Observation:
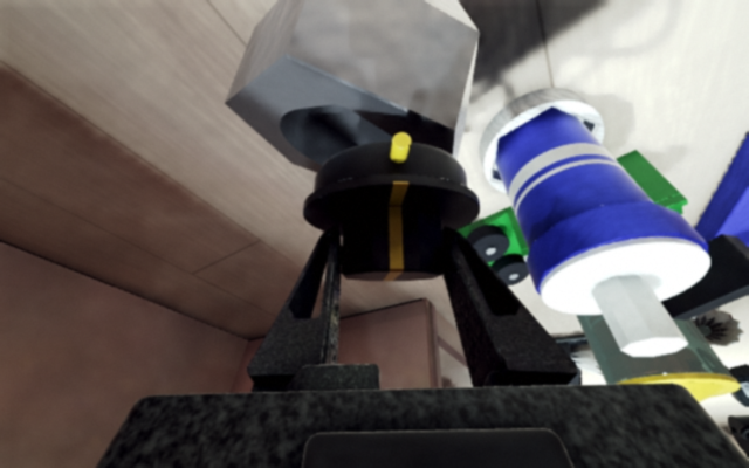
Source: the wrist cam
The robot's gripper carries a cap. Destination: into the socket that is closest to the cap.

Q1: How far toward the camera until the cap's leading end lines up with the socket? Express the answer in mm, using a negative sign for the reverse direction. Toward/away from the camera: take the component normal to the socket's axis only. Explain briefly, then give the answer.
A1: Leading end at (389, 180), socket at (348, 152)
Gap along the axis ≈ 19.2 mm
Pushed straight in, it lands at (399, 144)
Its miss has a component of 23.8 px toward the camera
Scale that way ≈ 0.82 px/mm
Offset = 23.8 / 0.82 = 29.0 mm
Answer: -29.0
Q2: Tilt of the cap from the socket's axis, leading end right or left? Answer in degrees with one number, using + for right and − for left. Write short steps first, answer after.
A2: Leading end at (389, 180)
30 mm back along its center line: (390, 241)
If it were straight, that would be at (372, 240)
The difference has a component of 16.4 px right
At about 2.17 px/mm, that's 16.4 / 2.17 = 7.6 mm
Its tail end leans asin(7.6 / 30) = 15° that way, so its leading end points left
Answer: -15
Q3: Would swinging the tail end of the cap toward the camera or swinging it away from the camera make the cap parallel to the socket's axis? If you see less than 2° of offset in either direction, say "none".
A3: away
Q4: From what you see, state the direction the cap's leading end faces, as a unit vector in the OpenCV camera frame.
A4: [0.00, -0.97, 0.25]
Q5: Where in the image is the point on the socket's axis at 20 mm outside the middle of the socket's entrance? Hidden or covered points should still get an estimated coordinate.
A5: (338, 184)
